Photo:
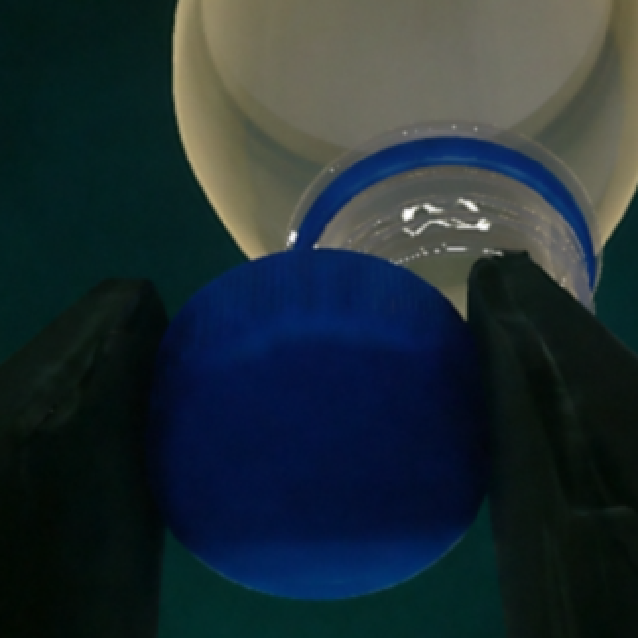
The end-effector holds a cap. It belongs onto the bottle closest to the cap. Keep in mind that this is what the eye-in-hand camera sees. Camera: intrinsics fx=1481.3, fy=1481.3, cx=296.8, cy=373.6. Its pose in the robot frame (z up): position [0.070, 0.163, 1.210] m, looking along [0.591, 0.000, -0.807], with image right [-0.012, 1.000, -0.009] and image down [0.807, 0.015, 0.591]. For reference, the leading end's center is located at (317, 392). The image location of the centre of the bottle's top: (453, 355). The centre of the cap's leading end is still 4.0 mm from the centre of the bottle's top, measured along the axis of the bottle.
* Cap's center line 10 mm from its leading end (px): (319, 457)
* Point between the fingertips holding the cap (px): (308, 245)
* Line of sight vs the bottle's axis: 36°
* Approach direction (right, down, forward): [0.01, -0.59, 0.81]
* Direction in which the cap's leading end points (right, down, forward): [0.00, -0.55, 0.84]
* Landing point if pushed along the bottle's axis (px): (317, 367)
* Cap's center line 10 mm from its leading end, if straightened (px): (318, 462)
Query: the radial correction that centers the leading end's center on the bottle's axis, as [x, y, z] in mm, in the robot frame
[-1.5, 12.7, 0.0]
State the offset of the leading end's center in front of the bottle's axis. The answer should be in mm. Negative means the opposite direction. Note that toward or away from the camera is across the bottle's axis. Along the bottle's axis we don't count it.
-0.2
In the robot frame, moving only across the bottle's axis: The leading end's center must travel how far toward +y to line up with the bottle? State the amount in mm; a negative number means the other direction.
+12.7
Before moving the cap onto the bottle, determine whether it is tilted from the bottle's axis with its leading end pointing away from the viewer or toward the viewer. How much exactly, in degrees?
Away, 3°
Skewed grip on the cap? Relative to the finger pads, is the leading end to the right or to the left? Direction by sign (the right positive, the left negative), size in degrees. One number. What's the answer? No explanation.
-2
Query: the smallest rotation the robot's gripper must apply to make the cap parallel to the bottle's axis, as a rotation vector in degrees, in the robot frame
[1, 3, 0]
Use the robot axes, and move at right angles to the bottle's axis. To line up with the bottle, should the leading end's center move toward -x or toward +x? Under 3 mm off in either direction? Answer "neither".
neither
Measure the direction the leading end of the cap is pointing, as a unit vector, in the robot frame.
[0.05, -0.01, -1.00]
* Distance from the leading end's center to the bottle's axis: 12.8 mm
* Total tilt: 3°
